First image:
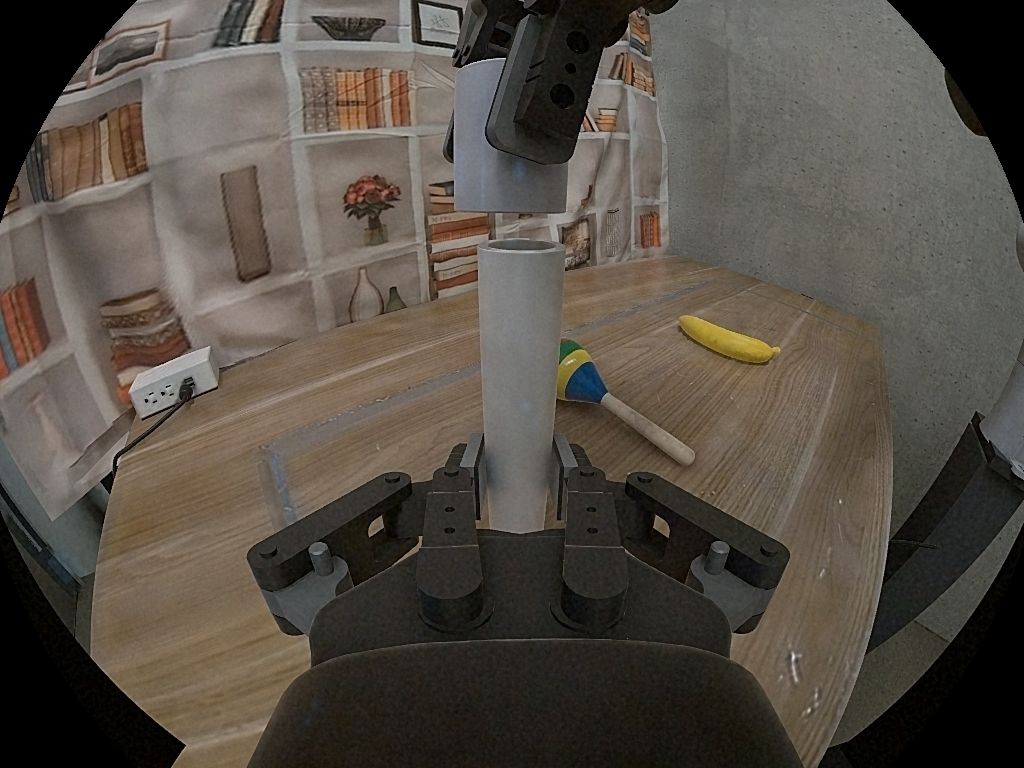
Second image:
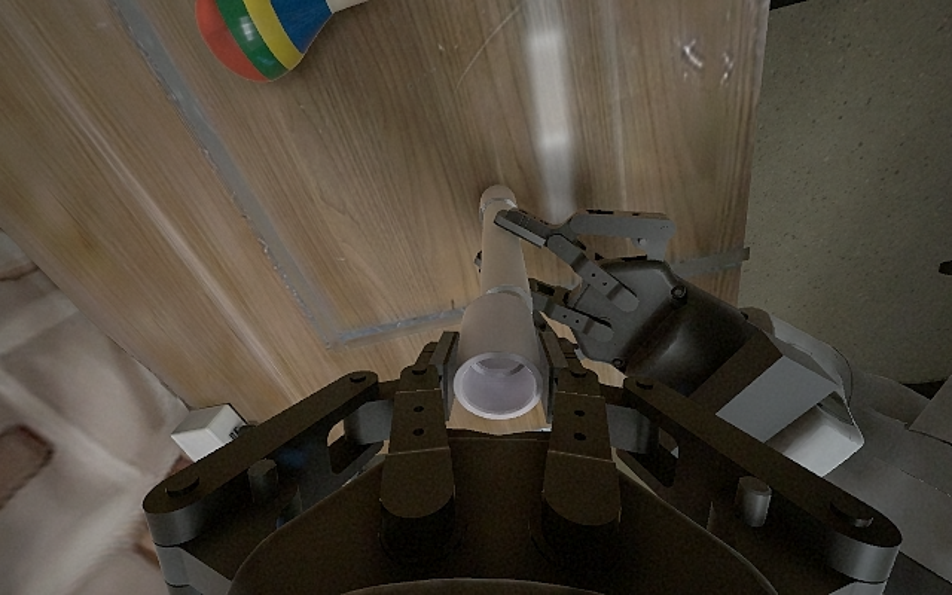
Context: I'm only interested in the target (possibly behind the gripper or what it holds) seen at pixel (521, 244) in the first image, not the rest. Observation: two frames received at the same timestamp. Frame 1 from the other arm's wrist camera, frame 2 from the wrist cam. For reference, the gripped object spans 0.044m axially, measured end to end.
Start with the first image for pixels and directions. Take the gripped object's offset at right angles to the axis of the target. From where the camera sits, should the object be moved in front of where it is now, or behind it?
in front
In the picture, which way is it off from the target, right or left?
left
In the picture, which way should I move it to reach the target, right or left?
right
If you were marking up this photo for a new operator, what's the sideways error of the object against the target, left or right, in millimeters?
Left, 3.4 mm
